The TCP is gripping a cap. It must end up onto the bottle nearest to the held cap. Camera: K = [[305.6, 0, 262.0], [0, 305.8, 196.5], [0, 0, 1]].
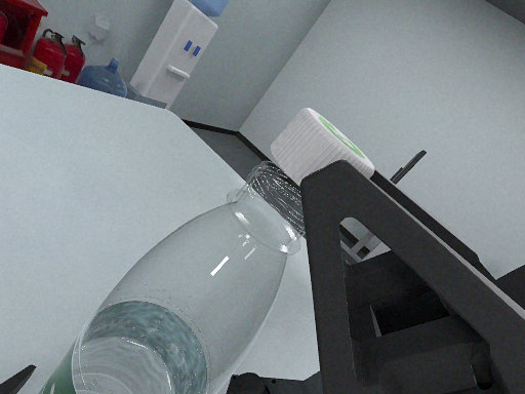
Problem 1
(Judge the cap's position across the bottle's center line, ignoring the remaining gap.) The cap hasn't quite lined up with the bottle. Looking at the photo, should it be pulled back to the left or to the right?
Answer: It should be pulled back to the left.
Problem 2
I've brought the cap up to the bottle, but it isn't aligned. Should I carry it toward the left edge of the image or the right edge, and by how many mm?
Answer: The left edge, 0.7 mm
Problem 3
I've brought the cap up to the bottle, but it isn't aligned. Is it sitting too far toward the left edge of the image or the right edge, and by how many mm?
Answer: The right edge, 0.7 mm
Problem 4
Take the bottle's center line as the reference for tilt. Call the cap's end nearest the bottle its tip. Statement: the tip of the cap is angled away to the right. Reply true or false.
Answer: false
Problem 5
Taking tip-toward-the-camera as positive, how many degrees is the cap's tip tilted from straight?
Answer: -4 degrees
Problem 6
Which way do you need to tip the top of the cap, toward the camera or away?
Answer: away
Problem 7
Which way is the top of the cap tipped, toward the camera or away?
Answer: toward
